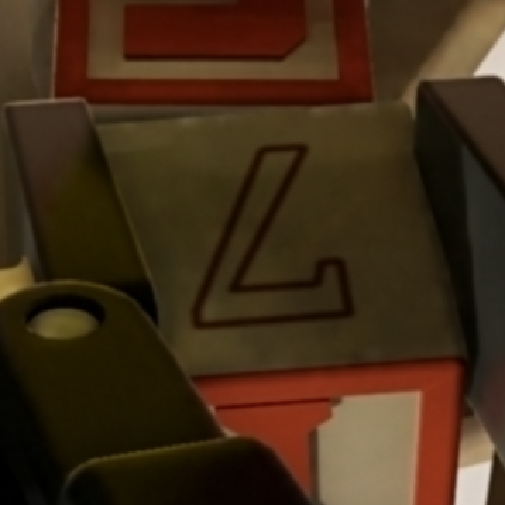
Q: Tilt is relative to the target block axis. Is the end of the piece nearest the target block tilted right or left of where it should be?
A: left

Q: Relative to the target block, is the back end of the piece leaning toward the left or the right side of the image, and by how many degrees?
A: Toward the right side, 4 degrees

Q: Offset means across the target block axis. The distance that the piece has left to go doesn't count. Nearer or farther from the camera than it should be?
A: nearer

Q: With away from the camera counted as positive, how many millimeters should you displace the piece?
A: 2.1 mm

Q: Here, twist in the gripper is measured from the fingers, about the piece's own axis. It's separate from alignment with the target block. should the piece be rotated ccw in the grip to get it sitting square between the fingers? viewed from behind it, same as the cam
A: no

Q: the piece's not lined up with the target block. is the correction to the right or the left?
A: to the left

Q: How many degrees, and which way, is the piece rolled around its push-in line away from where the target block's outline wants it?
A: 3° counterclockwise.
